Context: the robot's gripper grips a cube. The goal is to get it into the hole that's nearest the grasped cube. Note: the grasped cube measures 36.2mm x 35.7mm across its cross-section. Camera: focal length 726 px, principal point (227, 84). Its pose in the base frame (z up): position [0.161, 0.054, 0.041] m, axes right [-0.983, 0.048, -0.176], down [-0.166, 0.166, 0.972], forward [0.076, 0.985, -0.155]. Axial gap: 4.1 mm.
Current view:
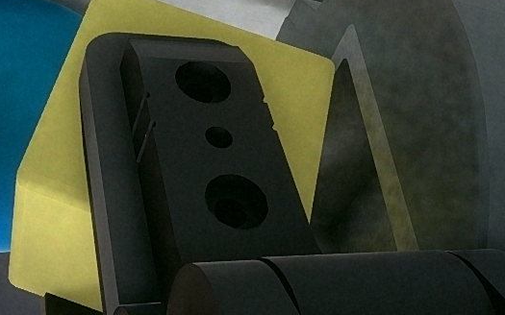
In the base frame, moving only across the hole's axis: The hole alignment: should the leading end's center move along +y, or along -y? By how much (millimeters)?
4.2 mm -y

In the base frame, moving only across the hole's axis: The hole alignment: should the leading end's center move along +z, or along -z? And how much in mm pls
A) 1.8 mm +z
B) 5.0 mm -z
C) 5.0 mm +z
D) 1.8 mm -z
A

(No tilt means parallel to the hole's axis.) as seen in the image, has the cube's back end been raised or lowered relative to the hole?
it's been raised.

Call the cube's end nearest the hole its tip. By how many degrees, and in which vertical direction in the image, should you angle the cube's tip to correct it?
8° up

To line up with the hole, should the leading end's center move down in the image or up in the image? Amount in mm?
1.9 mm down

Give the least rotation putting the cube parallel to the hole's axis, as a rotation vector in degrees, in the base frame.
[-3, -8, -7]

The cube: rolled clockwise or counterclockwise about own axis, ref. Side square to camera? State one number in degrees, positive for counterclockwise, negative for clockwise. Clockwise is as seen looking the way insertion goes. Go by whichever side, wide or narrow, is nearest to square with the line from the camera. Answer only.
+29

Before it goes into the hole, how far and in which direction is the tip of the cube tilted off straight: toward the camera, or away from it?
7° toward the camera

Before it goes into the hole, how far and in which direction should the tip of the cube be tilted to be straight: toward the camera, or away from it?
7° away from the camera

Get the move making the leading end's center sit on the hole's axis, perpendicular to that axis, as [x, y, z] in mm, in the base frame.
[-1.4, -4.2, 1.8]

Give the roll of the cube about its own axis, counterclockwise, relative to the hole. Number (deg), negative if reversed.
-15

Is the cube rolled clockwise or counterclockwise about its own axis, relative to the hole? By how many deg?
15° clockwise

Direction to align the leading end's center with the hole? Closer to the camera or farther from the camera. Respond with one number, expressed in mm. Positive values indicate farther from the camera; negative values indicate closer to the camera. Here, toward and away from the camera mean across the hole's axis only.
-4.4

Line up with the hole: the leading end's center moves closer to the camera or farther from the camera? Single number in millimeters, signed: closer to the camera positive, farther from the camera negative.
+4.4
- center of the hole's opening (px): (313, 234)
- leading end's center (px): (278, 215)
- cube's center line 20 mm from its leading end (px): (153, 172)
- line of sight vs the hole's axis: 68°
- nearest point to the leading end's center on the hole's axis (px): (286, 230)
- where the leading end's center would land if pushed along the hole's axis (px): (304, 219)
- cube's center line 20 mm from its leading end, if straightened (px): (149, 192)
